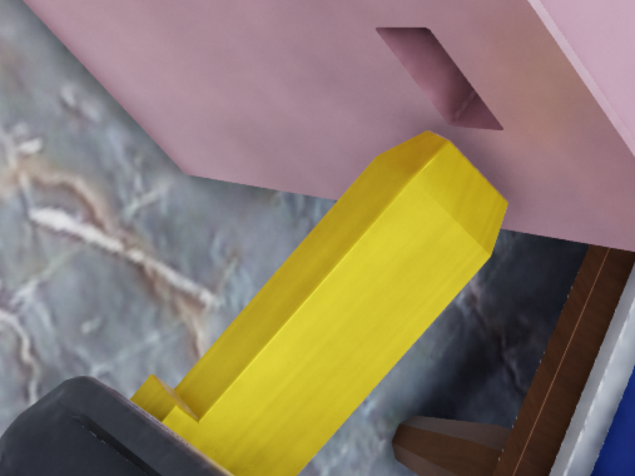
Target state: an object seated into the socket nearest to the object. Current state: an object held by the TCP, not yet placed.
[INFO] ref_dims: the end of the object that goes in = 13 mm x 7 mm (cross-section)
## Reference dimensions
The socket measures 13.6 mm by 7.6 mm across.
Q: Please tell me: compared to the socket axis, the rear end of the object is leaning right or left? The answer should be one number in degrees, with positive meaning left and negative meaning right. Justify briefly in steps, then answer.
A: Leading end at x=469, y=165
30 mm back along its center line: x=259, y=405
If it were straight, that would be at x=283, y=418
The difference has a component of 25.7 px left
At about 10.83 px/mm, that's 25.7 / 10.83 = 2.4 mm
Its rear end leans asin(2.4 / 30) = 5° that way, so its leading end points right
Answer: 5

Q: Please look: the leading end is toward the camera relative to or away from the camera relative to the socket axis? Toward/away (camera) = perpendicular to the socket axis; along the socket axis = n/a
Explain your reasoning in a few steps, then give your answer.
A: Leading end at x=469, y=165, socket at x=439, y=79
Gap along the axis ≈ 4.1 mm
Pushed straight in, it lands at x=493, y=133
Its miss has a component of 13.1 px away from the camera
Scale that way ≈ 4.73 px/mm
Offset = 13.1 / 4.73 = 2.8 mm
Answer: Away

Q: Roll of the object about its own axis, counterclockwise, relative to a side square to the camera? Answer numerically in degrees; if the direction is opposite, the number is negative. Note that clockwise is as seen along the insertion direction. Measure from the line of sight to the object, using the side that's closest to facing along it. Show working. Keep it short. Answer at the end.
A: Across its leading end, its midline runs from x=435, y=130 to x=501, y=199
Square to the camera, that would run from x=424, y=128 to x=514, y=203
So it's rolled about 36° clockwise
Answer: -36

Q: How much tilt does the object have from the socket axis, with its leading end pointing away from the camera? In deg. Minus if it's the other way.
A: -15
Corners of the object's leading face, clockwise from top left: x=422, y=124, x=449, y=137, x=515, y=207, x=487, y=192
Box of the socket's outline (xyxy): [373, 27, 505, 130]
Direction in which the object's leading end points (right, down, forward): [0.65, -0.75, -0.08]
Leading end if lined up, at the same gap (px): x=414, y=111
